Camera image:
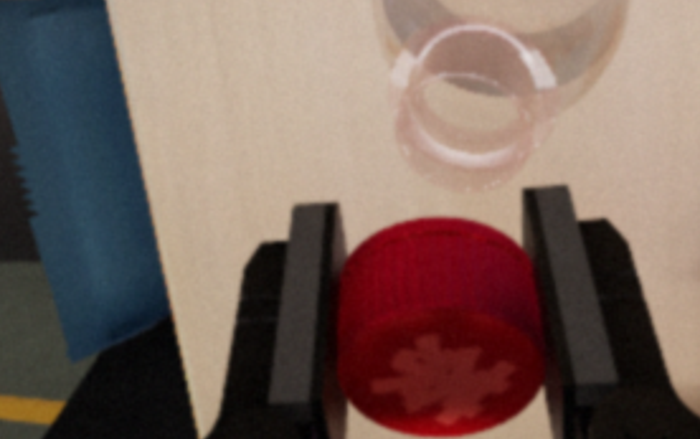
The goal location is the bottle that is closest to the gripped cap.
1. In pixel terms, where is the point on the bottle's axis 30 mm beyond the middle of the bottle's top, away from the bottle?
(438, 226)
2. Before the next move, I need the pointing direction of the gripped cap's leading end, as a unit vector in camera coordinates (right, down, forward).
[0.00, -0.55, 0.83]
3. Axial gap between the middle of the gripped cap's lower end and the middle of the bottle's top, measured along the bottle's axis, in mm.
35.0 mm
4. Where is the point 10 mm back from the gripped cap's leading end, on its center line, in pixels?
(440, 341)
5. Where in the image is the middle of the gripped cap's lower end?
(436, 285)
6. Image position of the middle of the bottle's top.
(462, 133)
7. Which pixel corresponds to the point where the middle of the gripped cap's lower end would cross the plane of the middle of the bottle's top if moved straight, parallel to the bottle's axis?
(464, 168)
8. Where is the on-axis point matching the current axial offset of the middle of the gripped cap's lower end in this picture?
(433, 245)
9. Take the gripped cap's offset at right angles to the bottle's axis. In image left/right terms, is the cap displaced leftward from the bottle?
No
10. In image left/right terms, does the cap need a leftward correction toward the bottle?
Yes
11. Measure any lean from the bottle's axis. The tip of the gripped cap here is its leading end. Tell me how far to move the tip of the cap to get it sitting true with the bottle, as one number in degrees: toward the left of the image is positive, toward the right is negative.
-13°
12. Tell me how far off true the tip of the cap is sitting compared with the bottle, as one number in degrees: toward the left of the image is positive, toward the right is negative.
13°
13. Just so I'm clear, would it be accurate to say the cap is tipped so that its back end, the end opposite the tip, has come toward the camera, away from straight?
No
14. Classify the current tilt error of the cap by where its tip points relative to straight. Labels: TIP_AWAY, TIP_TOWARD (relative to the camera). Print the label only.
TIP_TOWARD
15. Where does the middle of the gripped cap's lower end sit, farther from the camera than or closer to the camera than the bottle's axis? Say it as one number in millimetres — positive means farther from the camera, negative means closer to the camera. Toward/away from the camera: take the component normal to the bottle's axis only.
6.9
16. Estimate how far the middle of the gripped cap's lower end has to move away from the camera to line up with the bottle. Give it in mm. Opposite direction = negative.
-6.9
